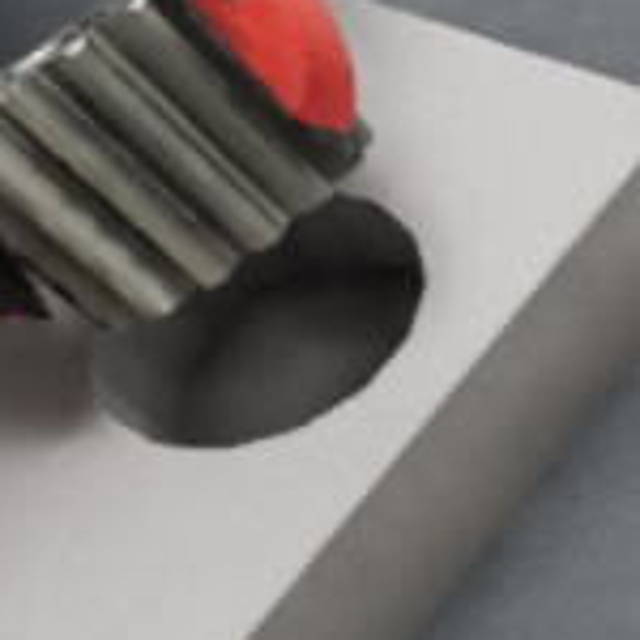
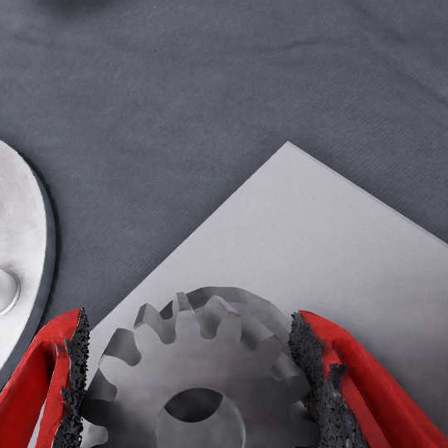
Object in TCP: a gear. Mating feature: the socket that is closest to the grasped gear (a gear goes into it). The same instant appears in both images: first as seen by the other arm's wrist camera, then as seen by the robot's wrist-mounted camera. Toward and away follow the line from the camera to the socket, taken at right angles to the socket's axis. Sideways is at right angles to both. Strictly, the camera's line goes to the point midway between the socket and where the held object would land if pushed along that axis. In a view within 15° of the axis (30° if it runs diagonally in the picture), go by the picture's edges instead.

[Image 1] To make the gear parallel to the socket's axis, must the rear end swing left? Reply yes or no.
No
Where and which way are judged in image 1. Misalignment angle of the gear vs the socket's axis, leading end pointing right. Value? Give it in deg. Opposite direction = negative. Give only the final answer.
4
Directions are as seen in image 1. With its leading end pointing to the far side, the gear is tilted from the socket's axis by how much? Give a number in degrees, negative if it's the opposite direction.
-27
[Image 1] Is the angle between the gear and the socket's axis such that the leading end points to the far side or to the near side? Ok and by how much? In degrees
Near side, 27 degrees
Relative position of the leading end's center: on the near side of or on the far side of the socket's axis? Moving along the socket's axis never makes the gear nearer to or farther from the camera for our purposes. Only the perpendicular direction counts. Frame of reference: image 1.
Far side
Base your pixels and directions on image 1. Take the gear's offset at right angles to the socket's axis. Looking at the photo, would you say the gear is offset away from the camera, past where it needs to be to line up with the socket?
Yes
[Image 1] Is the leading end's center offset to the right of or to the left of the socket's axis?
Right
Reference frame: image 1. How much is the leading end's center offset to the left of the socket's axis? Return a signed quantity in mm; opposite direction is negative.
-6.0
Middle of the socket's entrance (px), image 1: (259, 313)
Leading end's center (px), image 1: (242, 229)
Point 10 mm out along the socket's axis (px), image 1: (207, 261)
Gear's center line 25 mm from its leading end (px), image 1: (57, 54)
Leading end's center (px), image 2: (190, 387)
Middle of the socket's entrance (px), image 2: (218, 375)
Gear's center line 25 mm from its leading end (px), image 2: (199, 432)
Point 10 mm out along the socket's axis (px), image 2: (211, 368)
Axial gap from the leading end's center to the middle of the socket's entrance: 10.1 mm
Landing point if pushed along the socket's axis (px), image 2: (198, 392)
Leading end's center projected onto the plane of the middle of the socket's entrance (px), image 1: (292, 282)
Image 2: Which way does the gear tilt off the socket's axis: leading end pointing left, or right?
Left
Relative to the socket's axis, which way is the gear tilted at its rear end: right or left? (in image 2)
Right
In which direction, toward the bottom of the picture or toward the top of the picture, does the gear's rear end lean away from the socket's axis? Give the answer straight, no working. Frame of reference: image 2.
Down
